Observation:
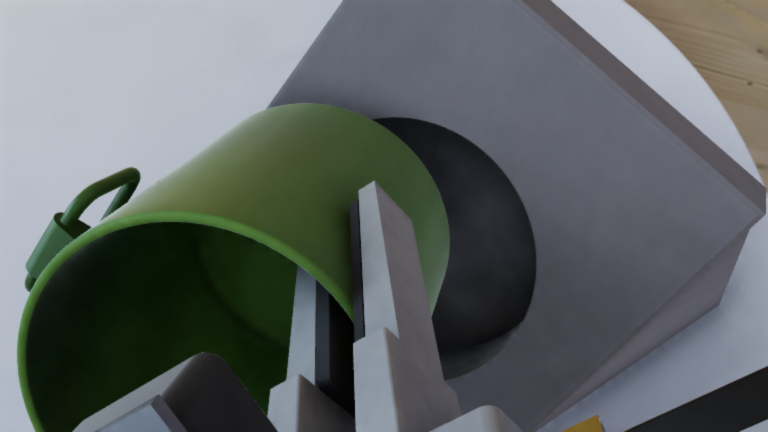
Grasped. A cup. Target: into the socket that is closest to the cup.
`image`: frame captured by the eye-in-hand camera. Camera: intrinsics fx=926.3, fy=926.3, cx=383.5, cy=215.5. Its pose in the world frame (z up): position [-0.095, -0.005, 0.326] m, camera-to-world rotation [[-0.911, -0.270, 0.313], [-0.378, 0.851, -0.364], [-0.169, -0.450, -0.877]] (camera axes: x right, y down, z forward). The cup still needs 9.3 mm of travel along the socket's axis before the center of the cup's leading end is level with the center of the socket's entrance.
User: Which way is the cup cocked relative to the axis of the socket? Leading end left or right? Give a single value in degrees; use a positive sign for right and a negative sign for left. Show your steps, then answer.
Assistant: Leading end at (316, 234)
50 mm back along its center line: (261, 310)
If it were straight, that would be at (222, 285)
The difference has a component of 35.7 px right
At about 3.74 px/mm, that's 35.7 / 3.74 = 9.5 mm
Its back end leans asin(9.5 / 50) = 11° that way, so its leading end points left
Final answer: -11

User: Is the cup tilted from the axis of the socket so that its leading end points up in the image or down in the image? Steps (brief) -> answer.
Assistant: Leading end at (316, 234)
50 mm back along its center line: (261, 310)
If it were straight, that would be at (222, 285)
The difference has a component of 21.6 px down in the image
At about 4.04 px/mm, that's 21.6 / 4.04 = 5.3 mm
Its back end leans asin(5.3 / 50) = 6° that way, so its leading end points up in the image
Final answer: up

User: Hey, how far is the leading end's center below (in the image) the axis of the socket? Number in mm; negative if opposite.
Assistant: -6.0

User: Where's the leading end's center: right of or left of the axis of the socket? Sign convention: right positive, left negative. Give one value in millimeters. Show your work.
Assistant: Leading end at (316, 234), socket at (401, 254)
Gap along the axis ≈ 9.3 mm
Pushed straight in, it lands at (330, 226)
Its miss has a component of 70.8 px left
Scale that way ≈ 3.19 px/mm
Offset = 70.8 / 3.19 = 22.2 mm
Final answer: -22.2

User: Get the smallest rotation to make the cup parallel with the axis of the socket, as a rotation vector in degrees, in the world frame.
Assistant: [4, 9, -8]

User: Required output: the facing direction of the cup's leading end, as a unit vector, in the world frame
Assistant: [0.21, -0.70, -0.69]

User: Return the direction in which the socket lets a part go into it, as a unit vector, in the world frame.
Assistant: [0.00, -0.66, -0.75]

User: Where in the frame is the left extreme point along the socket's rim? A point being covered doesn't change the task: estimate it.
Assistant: (279, 240)

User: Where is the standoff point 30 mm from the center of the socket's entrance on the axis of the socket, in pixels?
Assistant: (359, 284)

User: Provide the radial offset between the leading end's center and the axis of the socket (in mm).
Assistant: 23.0 mm
